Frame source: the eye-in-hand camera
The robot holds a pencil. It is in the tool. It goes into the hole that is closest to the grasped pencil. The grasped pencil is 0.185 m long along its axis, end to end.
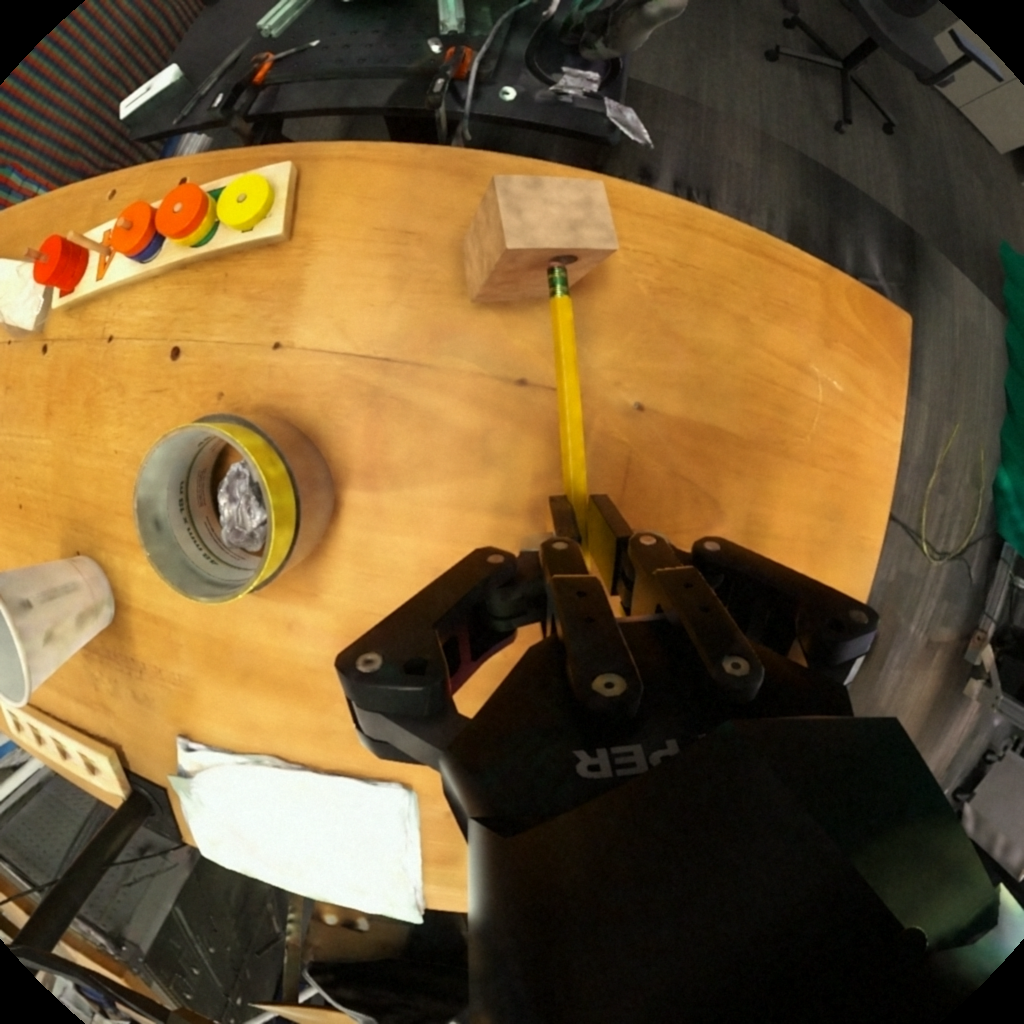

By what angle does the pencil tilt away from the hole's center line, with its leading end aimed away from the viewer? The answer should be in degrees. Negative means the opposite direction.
13
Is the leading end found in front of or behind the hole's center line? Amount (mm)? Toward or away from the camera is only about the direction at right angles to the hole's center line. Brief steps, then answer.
Leading end at (556, 263), hole at (562, 260)
Gap along the axis ≈ 0.7 mm
Pushed straight in, it lands at (555, 261)
Its miss has a component of 0.0 px away from the viewer
Scale that way ≈ 0.76 px/mm
Offset = 0.0 / 0.76 = 0.0 mm
So: 0.0 mm
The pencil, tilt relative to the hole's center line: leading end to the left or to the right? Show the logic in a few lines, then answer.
Leading end at (556, 263)
50 mm back along its center line: (566, 369)
If it were straight, that would be at (576, 373)
The difference has a component of 8.5 px to the left
At about 2.45 px/mm, that's 8.5 / 2.45 = 3.5 mm
Its back end leans asin(3.5 / 50) = 4° that way, so its leading end points to the right
So: right
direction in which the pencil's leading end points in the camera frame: [-0.05, -1.00, 0.03]
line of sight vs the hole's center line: 70 degrees
